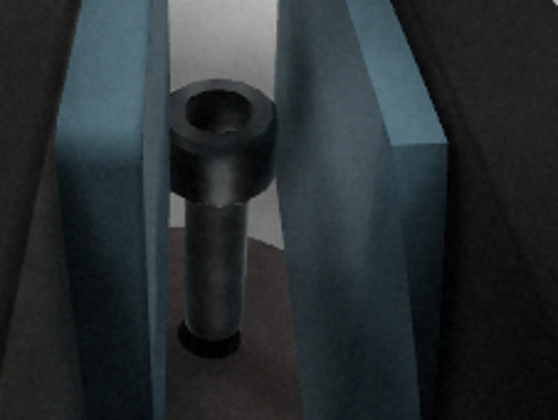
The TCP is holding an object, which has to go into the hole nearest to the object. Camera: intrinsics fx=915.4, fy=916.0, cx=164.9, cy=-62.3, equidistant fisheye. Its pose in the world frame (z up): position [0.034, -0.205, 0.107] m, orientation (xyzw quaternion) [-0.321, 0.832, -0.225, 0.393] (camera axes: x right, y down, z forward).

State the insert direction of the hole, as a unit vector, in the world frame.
[0.02, 0.70, -0.71]

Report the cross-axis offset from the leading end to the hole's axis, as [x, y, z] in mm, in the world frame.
[0.2, 0.0, 0.0]

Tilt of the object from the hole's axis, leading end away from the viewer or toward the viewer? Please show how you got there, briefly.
Leading end at (213, 321)
20 mm back along its center line: (217, 168)
If it were straight, that would be at (255, 153)
The difference has a component of 18.8 px toward the viewer
At about 6.59 px/mm, that's 18.8 / 6.59 = 2.9 mm
Its tail end leans asin(2.9 / 20) = 8° that way, so its leading end points away from the viewer
Answer: Away

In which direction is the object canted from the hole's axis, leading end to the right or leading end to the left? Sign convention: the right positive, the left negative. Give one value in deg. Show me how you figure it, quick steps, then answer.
Leading end at (213, 321)
20 mm back along its center line: (217, 168)
If it were straight, that would be at (255, 153)
The difference has a component of 32.7 px to the left
At about 12.04 px/mm, that's 32.7 / 12.04 = 2.7 mm
Its tail end leans asin(2.7 / 20) = 8° that way, so its leading end points to the right
Answer: 8
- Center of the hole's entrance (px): (209, 336)
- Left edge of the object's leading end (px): (185, 316)
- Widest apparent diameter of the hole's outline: 65 px
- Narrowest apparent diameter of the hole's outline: 44 px
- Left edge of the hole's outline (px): (177, 328)
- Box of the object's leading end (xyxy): [185, 300, 242, 343]
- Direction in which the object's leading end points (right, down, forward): [0.02, 0.89, 0.45]
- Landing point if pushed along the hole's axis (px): (209, 337)
